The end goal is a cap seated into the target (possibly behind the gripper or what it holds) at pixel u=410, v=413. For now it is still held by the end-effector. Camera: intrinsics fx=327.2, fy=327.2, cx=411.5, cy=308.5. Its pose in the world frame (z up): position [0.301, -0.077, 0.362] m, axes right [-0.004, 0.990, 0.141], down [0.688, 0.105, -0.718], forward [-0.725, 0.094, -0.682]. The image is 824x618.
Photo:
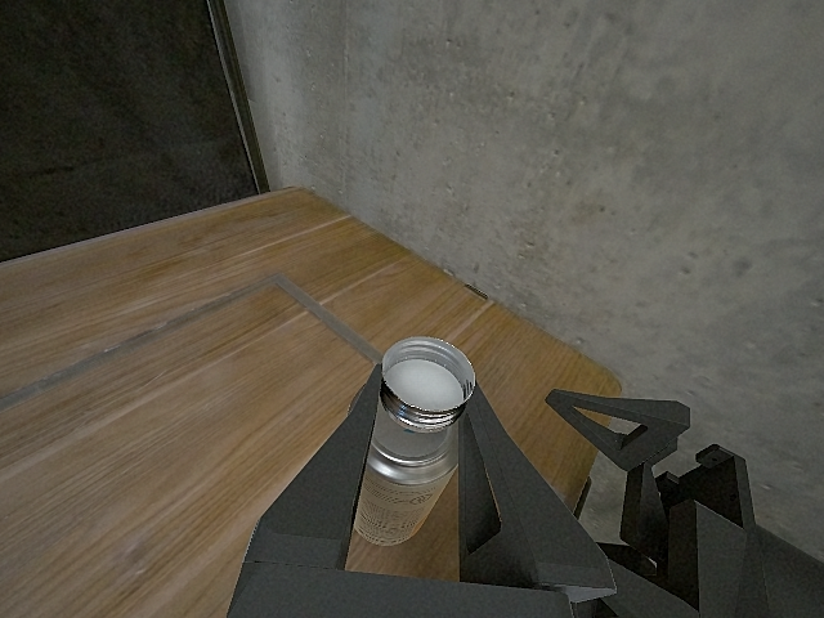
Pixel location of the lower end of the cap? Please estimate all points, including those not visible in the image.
(421, 394)
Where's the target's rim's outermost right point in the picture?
(452, 426)
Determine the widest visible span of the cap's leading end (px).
85
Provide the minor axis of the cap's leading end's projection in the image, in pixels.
69
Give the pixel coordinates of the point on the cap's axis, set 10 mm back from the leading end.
(425, 380)
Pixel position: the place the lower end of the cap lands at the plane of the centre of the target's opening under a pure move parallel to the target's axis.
(411, 428)
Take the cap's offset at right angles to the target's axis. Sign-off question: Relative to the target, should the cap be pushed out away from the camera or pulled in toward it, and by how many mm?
Out away from the camera, 8 mm
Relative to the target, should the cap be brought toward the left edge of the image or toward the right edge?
It should be brought toward the left edge.
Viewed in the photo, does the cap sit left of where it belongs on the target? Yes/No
No
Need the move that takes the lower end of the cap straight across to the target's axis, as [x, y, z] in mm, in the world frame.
[-8.4, -0.5, 0.0]
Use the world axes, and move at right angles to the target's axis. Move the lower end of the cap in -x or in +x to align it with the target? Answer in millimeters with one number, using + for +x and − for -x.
-8
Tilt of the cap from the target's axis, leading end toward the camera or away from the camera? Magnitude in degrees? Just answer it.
5° toward
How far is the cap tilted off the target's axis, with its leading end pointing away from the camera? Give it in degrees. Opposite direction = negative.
-5
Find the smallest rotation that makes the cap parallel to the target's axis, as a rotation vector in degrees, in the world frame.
[1, 4, 0]
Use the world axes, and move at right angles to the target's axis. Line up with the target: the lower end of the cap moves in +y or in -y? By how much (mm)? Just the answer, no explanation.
0 mm
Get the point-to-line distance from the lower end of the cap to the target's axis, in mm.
8
